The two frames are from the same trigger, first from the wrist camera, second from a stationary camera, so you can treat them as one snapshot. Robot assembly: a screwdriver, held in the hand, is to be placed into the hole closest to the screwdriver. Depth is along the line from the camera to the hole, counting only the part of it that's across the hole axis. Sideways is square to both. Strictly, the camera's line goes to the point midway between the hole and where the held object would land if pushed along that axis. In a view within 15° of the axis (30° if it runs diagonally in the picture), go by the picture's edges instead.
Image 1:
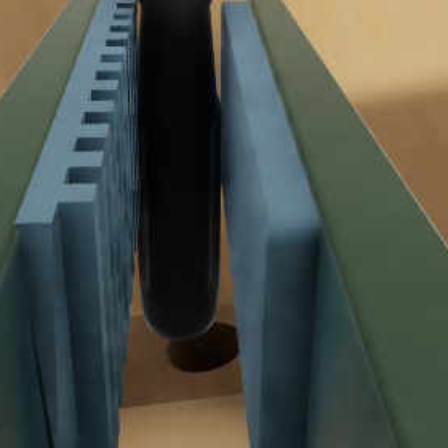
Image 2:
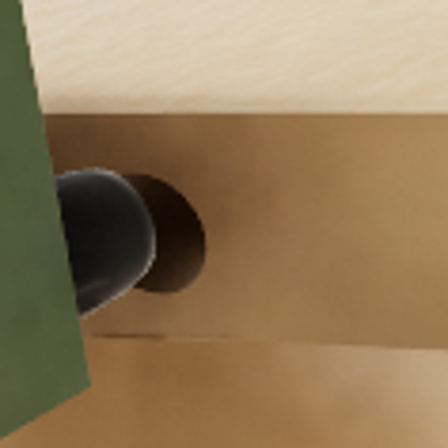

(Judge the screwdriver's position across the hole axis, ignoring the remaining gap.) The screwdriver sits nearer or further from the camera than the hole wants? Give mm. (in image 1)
Nearer, 4.0 mm.

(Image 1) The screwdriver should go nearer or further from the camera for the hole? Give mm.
Further, 4.0 mm.

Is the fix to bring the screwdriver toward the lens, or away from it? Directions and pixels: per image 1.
Away from the lens, 4.0 mm.

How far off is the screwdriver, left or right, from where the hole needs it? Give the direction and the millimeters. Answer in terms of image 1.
2.6 mm left

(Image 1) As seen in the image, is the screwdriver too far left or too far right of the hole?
Too far left

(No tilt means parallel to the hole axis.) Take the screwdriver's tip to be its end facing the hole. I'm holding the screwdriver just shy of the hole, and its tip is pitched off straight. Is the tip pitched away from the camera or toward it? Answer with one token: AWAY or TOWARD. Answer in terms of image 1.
AWAY

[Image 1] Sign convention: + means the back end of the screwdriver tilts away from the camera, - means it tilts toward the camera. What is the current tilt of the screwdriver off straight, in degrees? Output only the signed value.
-10.2

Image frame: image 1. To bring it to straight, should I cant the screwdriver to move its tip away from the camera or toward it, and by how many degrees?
Tip toward the camera, 10.2°

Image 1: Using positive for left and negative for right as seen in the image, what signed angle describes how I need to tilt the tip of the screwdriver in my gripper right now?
-8.2°
